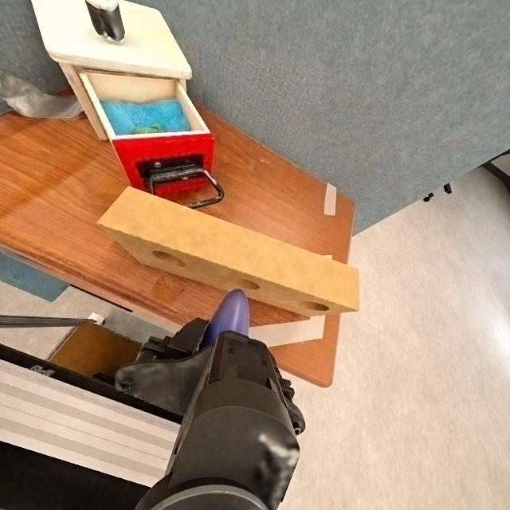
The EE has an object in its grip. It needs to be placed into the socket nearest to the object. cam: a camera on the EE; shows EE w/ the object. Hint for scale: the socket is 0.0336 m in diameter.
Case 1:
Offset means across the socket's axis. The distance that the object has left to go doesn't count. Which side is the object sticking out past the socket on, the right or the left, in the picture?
left
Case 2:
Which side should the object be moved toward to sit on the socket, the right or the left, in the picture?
right
